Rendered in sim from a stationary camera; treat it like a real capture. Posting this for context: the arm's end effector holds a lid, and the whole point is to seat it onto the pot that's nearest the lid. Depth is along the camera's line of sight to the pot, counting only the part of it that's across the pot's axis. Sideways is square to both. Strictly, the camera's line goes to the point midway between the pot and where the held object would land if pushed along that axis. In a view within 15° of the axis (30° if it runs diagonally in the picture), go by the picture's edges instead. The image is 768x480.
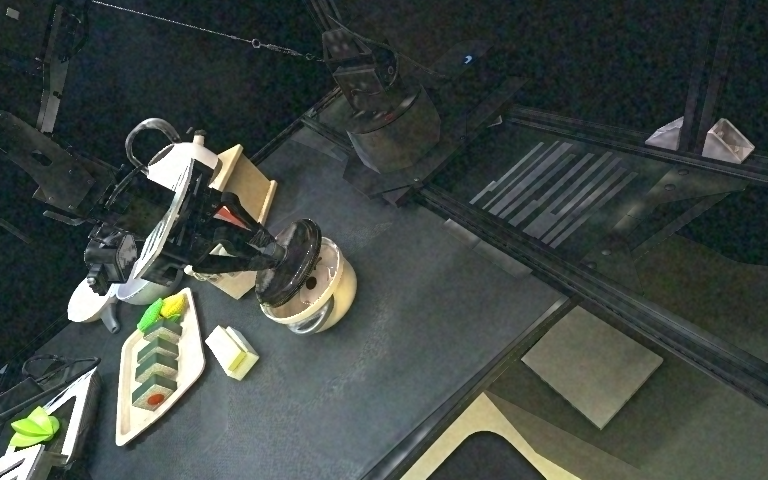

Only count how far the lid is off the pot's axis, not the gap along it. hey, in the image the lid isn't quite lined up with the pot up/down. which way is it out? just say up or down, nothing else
up
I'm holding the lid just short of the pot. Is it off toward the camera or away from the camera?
It's off away from the camera.
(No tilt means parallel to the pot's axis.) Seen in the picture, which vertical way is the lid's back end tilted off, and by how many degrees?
Down, 12°
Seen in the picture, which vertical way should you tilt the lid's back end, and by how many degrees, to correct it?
Up, 12°
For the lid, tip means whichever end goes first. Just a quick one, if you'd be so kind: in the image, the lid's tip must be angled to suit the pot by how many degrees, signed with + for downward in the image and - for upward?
+12°
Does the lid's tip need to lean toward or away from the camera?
It needs to lean away from the camera.
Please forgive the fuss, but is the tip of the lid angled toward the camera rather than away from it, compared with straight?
Yes
